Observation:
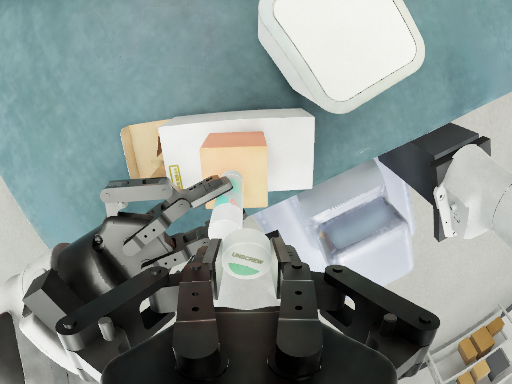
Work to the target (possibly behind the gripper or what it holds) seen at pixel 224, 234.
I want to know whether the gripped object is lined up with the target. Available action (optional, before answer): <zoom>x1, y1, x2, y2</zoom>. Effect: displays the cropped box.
<zoom>200, 140, 330, 270</zoom>
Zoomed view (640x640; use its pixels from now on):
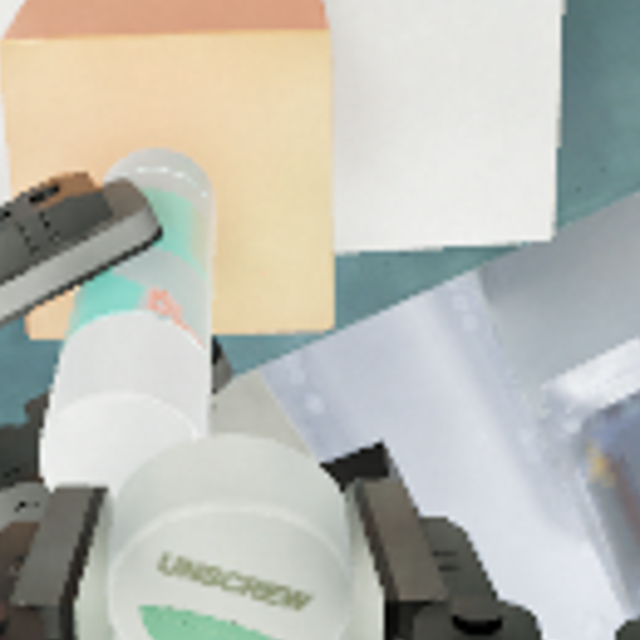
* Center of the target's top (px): (122, 466)
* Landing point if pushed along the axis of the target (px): (230, 453)
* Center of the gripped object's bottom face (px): (229, 531)
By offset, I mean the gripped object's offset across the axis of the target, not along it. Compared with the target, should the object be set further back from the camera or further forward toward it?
Further back
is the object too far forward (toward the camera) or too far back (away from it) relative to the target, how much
too far forward, 3.7 mm
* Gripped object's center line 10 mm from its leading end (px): (229, 582)
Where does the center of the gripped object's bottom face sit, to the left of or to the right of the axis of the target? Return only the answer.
Right
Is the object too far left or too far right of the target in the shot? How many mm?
Right, 15.3 mm
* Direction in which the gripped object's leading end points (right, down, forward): [-0.04, -0.45, 0.89]
